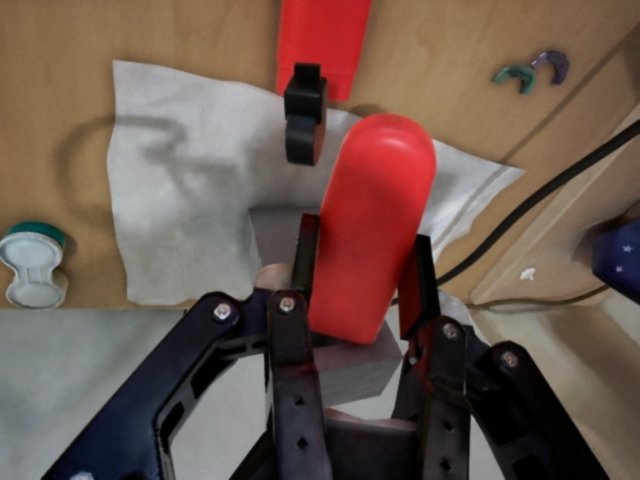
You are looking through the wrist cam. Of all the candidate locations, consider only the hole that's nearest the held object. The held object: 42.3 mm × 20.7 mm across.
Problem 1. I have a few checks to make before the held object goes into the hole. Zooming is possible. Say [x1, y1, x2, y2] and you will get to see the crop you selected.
[140, 40, 490, 390]
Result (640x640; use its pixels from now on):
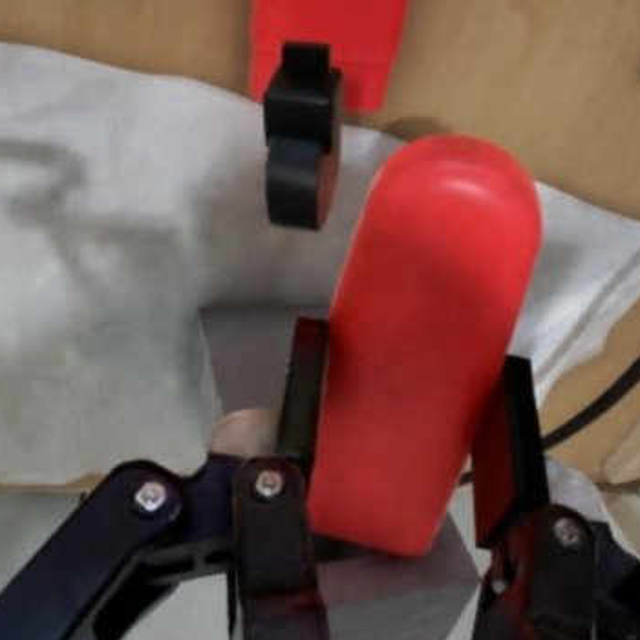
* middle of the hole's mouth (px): [355, 523]
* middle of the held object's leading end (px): [358, 512]
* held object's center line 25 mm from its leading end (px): [377, 452]
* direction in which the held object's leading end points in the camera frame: [-0.16, 0.76, 0.63]
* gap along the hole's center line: 5 mm
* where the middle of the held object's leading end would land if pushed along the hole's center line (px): [355, 522]
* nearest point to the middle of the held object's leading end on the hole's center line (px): [359, 513]
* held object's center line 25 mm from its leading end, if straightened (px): [378, 453]

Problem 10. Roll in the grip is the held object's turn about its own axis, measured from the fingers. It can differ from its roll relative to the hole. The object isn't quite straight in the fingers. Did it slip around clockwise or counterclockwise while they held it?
It slipped around clockwise, 8 degrees.

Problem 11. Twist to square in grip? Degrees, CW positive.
-8°

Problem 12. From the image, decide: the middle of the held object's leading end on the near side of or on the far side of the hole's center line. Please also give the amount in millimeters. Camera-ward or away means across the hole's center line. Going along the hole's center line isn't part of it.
0 mm

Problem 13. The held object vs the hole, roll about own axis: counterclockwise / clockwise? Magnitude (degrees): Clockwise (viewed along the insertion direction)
28° clockwise

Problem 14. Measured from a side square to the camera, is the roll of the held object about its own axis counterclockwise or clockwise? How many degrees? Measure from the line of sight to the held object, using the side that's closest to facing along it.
4° counterclockwise

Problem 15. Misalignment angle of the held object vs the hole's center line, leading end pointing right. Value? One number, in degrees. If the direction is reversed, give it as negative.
1

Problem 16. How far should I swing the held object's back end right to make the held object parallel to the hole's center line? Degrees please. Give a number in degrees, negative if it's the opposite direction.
1
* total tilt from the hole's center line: 1°
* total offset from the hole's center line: 0 mm
